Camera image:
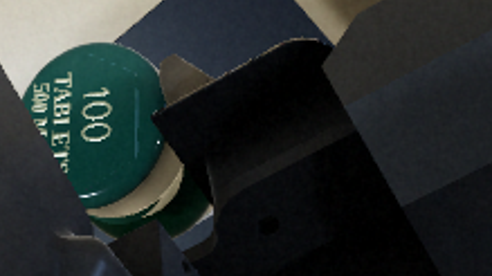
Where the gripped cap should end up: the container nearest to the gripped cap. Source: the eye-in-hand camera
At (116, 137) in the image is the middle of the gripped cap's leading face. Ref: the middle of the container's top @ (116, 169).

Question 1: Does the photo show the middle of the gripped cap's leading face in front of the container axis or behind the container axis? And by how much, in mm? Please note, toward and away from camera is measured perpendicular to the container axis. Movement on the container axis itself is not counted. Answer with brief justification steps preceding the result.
Leading end at (116, 137), container at (116, 169)
Gap along the axis ≈ 31.2 mm
Pushed straight on, it lands at (150, 135)
Its miss has a component of 38.7 px toward the viewer
Scale that way ≈ 3.3 px/mm
Offset = 38.7 / 3.3 = 11.7 mm
Answer: 11.7 mm in front

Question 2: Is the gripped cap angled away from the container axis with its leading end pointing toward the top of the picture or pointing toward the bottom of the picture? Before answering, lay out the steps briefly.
Leading end at (116, 137)
10 mm back along its center line: (99, 128)
If it were straight, that would be at (103, 138)
The difference has a component of 10.7 px toward the top of the picture
At about 4.21 px/mm, that's 10.7 / 4.21 = 2.5 mm
Its tail end leans asin(2.5 / 10) = 14° that way, so its leading end points toward the bottom of the picture
Answer: down

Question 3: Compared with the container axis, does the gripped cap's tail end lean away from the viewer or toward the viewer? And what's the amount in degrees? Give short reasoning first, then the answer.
Leading end at (116, 137)
10 mm back along its center line: (99, 128)
If it were straight, that would be at (103, 138)
The difference has a component of 3.1 px away from the viewer
At about 3.97 px/mm, that's 3.1 / 3.97 = 0.8 mm
Its tail end leans asin(0.8 / 10) = 5° that way, so its leading end points toward the viewer
Answer: 5° away

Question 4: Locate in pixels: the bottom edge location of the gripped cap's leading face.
(119, 217)

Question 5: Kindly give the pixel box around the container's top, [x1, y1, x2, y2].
[66, 116, 167, 224]

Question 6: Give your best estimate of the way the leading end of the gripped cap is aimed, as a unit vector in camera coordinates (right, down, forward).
[0.37, 0.34, 0.86]

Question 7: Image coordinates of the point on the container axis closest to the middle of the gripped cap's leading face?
(77, 177)
